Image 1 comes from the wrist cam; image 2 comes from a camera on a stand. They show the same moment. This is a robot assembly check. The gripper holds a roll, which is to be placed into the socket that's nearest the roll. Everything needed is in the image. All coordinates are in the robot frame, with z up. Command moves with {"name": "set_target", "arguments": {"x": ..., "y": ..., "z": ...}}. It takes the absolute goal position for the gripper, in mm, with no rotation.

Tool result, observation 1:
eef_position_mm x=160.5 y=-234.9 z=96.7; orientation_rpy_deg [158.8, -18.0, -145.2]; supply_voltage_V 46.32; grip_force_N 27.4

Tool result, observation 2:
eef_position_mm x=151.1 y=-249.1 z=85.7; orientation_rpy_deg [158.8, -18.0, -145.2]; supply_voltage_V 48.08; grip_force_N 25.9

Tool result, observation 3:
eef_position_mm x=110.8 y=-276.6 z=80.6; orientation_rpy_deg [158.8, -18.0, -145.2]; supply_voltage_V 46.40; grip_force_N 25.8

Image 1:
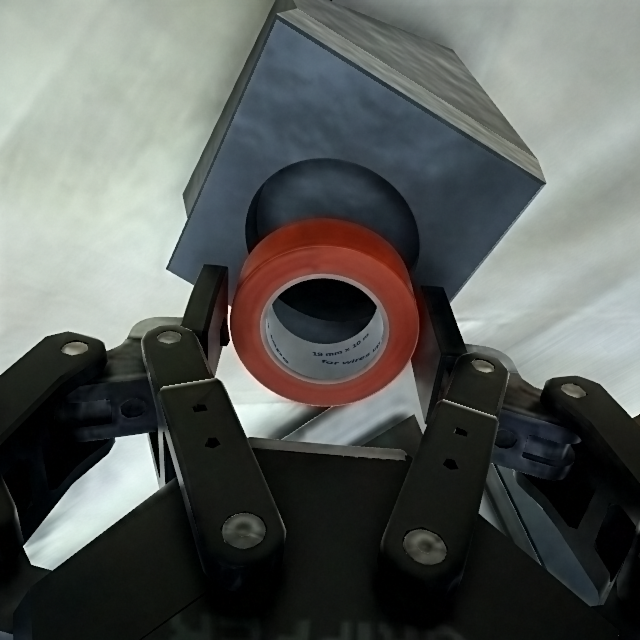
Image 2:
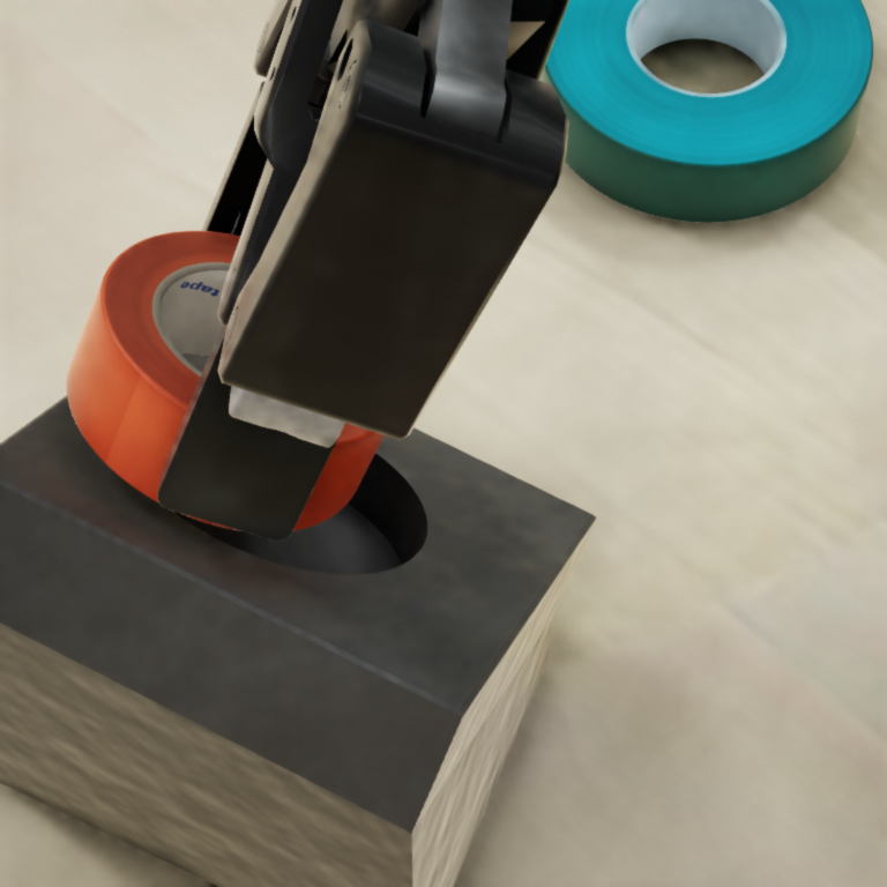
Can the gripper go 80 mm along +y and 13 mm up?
{"name": "set_target", "arguments": {"x": 110.8, "y": -196.6, "z": 93.6}}
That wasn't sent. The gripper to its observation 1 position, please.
{"name": "set_target", "arguments": {"x": 160.5, "y": -234.9, "z": 96.7}}
